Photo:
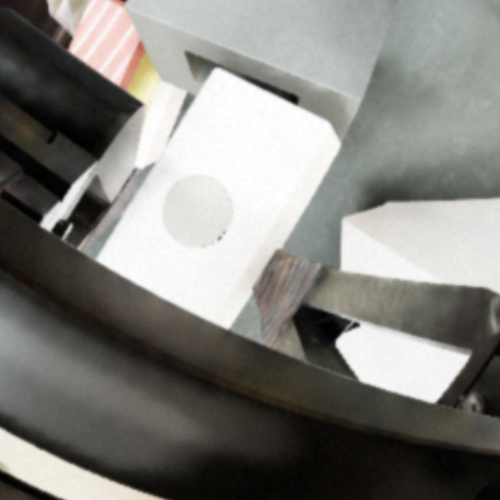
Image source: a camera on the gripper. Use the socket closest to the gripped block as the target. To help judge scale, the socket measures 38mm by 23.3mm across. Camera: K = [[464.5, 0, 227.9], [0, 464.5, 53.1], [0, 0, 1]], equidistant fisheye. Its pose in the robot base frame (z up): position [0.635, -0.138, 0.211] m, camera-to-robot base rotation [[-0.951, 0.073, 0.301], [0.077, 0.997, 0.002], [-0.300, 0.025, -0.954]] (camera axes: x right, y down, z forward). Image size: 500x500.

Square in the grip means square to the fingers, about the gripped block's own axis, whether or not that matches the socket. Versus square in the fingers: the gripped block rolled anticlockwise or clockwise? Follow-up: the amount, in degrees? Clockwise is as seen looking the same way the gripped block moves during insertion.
anticlockwise, 34°
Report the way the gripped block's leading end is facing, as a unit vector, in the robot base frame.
[-0.49, -0.79, -0.36]
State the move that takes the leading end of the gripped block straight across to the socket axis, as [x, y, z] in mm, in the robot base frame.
[17.3, 0.4, -12.5]
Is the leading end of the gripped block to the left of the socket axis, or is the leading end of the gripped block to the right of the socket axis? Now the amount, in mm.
right, 12 mm
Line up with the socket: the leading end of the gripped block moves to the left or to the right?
left
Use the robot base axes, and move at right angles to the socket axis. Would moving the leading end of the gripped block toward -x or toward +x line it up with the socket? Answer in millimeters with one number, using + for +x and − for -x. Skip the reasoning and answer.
17
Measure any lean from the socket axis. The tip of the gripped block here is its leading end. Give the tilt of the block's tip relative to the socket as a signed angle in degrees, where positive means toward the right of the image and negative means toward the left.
+4°
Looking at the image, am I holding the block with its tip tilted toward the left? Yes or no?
No
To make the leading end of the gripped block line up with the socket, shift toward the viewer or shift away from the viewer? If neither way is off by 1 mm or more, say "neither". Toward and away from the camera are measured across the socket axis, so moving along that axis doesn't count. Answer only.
away
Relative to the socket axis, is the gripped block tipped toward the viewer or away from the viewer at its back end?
away
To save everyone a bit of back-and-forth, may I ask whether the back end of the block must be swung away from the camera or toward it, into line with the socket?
Toward
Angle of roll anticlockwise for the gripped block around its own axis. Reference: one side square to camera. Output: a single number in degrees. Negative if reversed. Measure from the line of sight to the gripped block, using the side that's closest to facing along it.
22
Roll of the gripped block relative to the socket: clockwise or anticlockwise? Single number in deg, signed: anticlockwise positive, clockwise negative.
13
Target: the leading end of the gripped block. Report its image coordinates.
[280, 105]
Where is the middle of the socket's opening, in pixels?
[241, 88]
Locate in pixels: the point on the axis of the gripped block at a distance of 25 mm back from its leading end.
[233, 183]
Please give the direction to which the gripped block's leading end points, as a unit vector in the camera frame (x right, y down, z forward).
[0.52, -0.83, 0.20]
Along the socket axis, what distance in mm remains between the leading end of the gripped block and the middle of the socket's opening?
6 mm
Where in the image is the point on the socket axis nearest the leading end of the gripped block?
[233, 103]
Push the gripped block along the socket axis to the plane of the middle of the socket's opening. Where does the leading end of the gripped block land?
[288, 87]
